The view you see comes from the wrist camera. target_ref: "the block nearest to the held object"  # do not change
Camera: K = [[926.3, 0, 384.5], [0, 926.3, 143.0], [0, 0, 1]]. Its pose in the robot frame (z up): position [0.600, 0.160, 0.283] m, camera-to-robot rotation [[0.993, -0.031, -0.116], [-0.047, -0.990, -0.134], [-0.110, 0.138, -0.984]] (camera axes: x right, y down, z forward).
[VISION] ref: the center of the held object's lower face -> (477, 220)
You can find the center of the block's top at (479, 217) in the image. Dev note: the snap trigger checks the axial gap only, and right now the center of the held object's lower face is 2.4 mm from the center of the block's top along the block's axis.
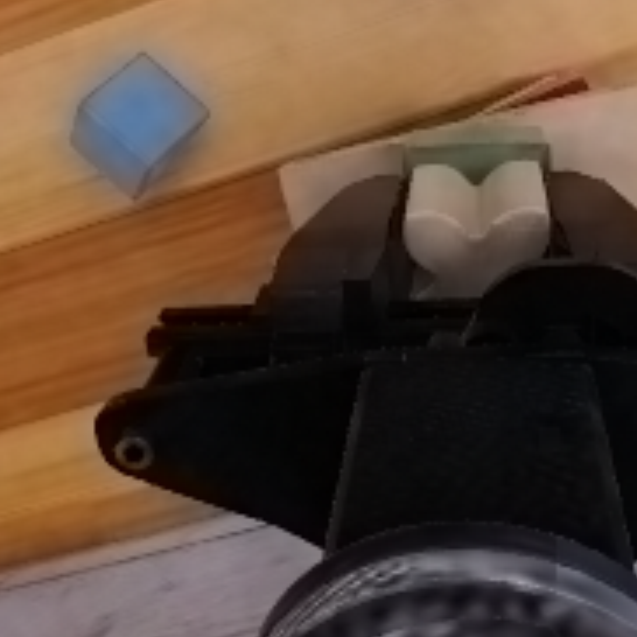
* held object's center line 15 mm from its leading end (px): (477, 253)
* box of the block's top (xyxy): [402, 142, 555, 289]
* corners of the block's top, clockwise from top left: (402, 146), (551, 142), (555, 287), (409, 289)
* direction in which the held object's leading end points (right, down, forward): [0.09, -0.31, 0.94]
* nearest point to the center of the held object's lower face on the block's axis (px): (478, 220)
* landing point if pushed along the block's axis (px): (477, 217)
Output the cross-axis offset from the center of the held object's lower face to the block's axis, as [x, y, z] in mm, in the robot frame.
[0.3, 0.0, 0.0]
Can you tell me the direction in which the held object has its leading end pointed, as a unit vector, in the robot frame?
[-0.01, 0.18, -0.98]
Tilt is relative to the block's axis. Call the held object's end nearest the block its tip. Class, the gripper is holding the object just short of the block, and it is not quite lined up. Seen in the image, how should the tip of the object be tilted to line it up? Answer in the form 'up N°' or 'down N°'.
down 10°
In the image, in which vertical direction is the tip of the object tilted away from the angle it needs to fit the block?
Up
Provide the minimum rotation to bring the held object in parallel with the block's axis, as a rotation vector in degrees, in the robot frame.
[-10, 0, 0]
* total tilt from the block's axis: 10 degrees
